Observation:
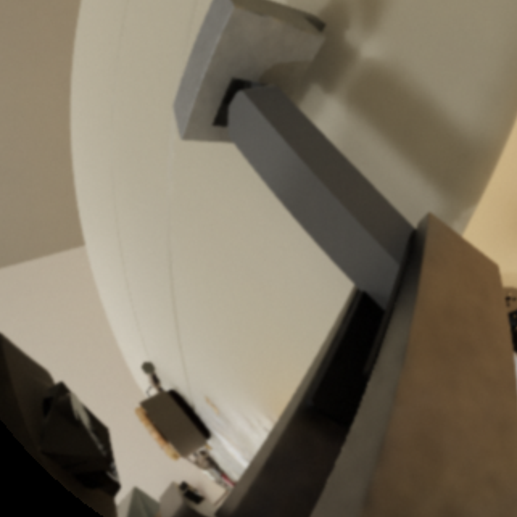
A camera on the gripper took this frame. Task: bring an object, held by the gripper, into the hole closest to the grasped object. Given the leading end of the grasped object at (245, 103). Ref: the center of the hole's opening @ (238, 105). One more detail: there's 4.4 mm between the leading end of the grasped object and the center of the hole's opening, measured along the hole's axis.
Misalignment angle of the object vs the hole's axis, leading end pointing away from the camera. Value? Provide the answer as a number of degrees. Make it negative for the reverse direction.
-9
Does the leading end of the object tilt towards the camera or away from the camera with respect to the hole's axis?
towards
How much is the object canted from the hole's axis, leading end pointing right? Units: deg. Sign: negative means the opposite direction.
-10
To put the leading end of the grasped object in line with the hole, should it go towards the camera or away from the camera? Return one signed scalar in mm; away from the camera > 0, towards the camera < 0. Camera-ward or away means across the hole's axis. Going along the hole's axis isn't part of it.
+3
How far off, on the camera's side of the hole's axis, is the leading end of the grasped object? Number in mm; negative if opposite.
+3
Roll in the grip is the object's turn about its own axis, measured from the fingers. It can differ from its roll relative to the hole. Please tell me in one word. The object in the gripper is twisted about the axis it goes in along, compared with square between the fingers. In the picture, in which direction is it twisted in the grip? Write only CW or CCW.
CCW
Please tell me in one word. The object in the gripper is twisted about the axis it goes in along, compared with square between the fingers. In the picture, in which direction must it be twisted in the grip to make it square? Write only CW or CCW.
CW
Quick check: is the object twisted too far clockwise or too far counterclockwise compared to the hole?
counterclockwise
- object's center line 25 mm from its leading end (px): (293, 159)
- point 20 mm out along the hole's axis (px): (260, 147)
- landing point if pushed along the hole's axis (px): (240, 95)
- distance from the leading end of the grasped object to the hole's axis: 4 mm
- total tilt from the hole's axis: 14 deg
